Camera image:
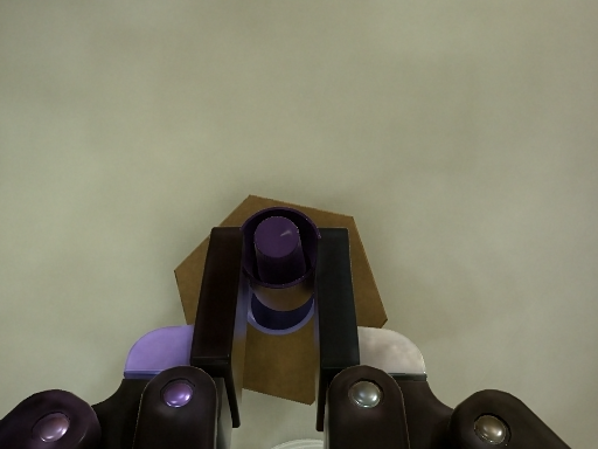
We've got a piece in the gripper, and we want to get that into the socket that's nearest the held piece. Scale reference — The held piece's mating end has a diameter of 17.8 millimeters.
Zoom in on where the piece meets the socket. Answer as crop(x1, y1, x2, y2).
crop(210, 190, 360, 340)
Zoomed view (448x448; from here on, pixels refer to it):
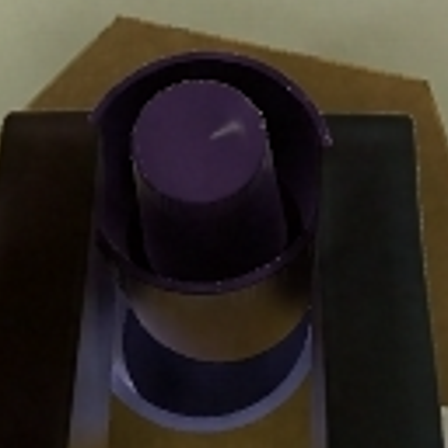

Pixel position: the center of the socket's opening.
(204, 311)

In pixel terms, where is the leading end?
(221, 270)

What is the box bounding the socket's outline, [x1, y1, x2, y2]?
[98, 208, 310, 417]

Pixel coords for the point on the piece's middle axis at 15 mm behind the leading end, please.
(210, 207)

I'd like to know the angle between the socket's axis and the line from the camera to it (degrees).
10°

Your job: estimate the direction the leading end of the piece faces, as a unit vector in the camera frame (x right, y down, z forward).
[0.03, 0.40, 0.92]

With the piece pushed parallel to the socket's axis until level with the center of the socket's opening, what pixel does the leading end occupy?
(233, 300)

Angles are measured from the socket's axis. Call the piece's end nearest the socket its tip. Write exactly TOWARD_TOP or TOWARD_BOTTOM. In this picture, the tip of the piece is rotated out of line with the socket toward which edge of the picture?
TOWARD_BOTTOM

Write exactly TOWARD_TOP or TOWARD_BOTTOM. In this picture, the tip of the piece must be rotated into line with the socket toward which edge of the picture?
TOWARD_TOP

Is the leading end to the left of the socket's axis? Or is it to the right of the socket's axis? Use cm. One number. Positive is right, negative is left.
0.26

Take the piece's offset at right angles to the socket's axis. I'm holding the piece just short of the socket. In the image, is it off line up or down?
up

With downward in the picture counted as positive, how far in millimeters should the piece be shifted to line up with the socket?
+0.9 mm

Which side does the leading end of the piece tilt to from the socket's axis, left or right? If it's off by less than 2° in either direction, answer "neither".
neither

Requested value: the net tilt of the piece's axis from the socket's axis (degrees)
8°
